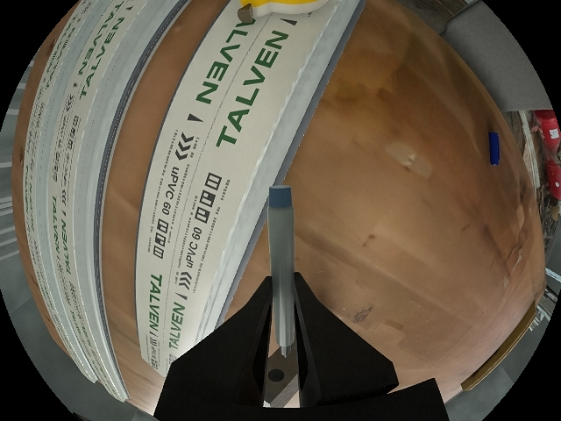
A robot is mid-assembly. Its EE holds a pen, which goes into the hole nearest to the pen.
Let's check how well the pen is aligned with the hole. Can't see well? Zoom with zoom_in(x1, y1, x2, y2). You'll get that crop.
zoom_in(240, 320, 340, 420)
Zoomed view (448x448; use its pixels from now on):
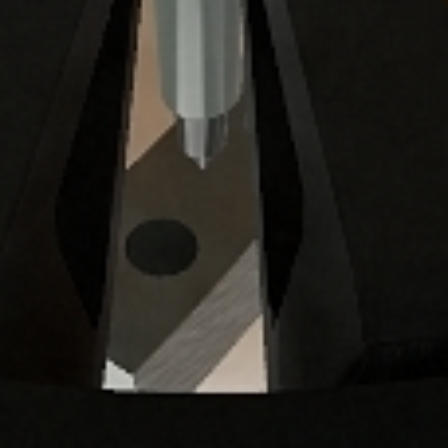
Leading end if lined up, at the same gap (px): (157, 173)
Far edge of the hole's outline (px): (161, 218)
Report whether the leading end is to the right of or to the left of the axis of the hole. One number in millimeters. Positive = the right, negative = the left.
8
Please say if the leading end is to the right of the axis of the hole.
Yes
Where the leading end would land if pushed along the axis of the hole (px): (201, 239)
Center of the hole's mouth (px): (161, 247)
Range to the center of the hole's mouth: 20.1 cm
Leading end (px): (202, 164)
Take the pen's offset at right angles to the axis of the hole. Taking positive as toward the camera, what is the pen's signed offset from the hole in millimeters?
-2 mm
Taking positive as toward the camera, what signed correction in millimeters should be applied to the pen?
+2 mm
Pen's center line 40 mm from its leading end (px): (198, 27)
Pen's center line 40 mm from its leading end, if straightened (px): (203, 26)
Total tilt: 1°
